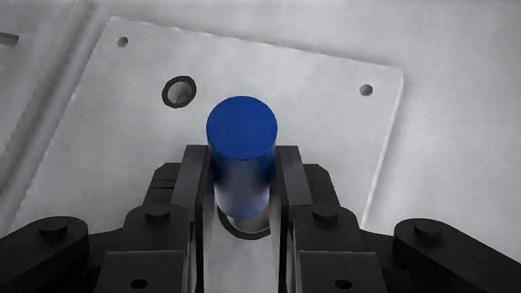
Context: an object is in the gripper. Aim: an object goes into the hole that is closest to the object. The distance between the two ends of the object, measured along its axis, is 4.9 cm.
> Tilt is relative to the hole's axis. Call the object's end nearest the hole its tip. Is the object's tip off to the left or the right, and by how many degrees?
The left, 13°

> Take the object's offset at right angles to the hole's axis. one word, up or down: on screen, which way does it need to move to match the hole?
down

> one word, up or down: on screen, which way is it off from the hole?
up

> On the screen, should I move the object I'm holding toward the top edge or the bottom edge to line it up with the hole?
bottom

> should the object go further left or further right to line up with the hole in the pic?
further right

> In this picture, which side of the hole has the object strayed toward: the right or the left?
It has strayed toward the left.

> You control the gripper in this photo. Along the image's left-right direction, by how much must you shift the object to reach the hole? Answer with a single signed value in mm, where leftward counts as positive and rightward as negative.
-2.1 mm
